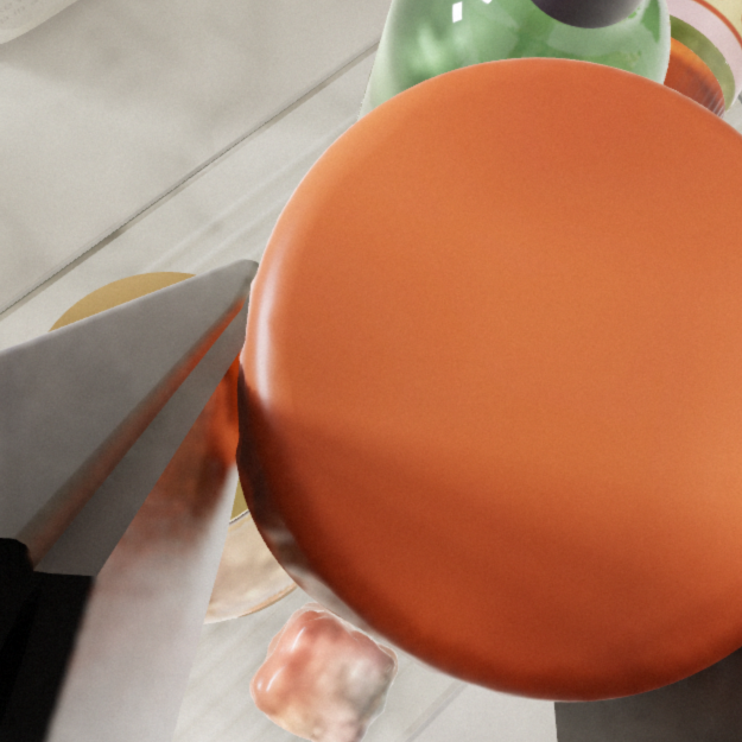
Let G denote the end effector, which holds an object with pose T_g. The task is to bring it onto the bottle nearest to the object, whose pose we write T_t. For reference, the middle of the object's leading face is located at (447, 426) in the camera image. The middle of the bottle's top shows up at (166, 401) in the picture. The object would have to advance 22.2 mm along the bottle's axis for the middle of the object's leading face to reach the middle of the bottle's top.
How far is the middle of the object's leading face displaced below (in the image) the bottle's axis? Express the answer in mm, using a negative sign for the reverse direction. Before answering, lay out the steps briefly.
Lower end at (447, 426), bottle at (166, 401)
Gap along the axis ≈ 22.2 mm
Pushed straight on, it lands at (388, 452)
Its miss has a component of 46.5 px toward the bottom of the picture
Scale that way ≈ 12.9 px/mm
Offset = 46.5 / 12.9 = 3.6 mm
Answer: 3.6

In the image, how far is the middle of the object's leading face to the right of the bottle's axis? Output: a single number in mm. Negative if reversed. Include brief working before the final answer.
Lower end at (447, 426), bottle at (166, 401)
Gap along the axis ≈ 22.2 mm
Pushed straight on, it lands at (388, 452)
Its miss has a component of 223.3 px to the right
Scale that way ≈ 13.1 px/mm
Offset = 223.3 / 13.1 = 17.0 mm
Answer: 17.0

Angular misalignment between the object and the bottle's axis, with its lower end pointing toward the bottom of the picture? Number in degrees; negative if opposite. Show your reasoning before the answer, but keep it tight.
Lower end at (447, 426)
20 mm back along its center line: (570, 361)
If it were straight, that would be at (565, 374)
The difference has a component of 13.5 px toward the top of the picture
At about 27.07 px/mm, that's 13.5 / 27.07 = 0.5 mm
Its upper end leans asin(0.5 / 20) = 1° that way, so its lower end points toward the bottom of the picture
Answer: 1

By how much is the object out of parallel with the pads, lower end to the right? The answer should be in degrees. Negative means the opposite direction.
-1

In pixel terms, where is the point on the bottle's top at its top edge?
(174, 270)

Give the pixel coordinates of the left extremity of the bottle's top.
(20, 397)

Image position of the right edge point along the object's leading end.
(642, 430)

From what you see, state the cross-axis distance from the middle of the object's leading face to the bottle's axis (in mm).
17.4 mm
